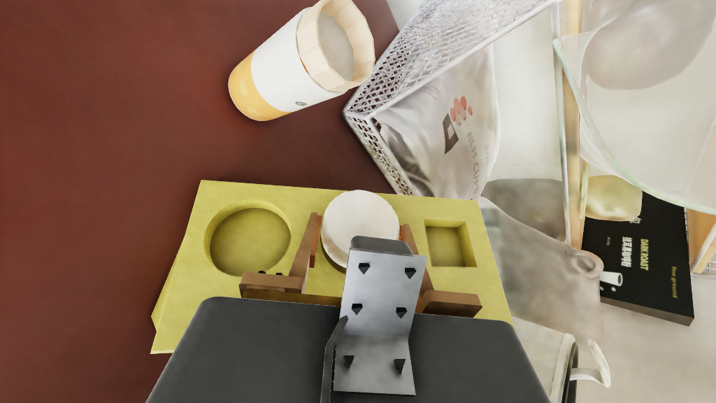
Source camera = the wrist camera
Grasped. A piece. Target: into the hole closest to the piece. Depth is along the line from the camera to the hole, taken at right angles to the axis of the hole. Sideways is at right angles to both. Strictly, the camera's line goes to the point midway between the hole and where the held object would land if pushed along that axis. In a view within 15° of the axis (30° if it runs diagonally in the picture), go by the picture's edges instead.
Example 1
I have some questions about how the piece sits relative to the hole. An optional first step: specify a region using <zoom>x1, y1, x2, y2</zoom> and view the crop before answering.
<zoom>300, 180, 440, 320</zoom>
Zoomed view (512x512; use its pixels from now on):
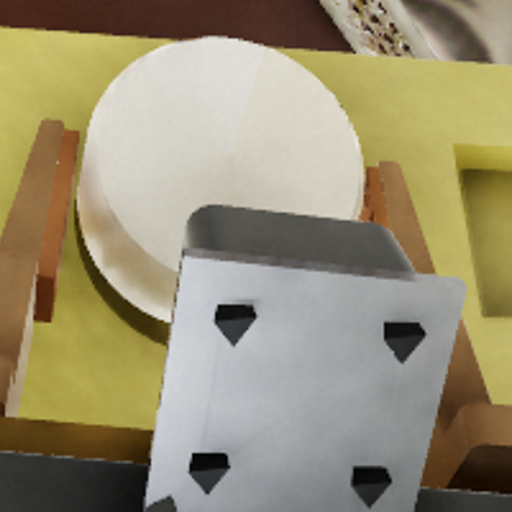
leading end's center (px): [207, 199]
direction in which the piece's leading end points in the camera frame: [-0.19, 0.46, 0.87]
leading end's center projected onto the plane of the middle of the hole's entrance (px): [198, 214]
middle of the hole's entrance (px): [211, 217]
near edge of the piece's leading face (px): [140, 309]
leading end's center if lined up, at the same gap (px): [220, 203]
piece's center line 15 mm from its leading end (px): [222, 171]
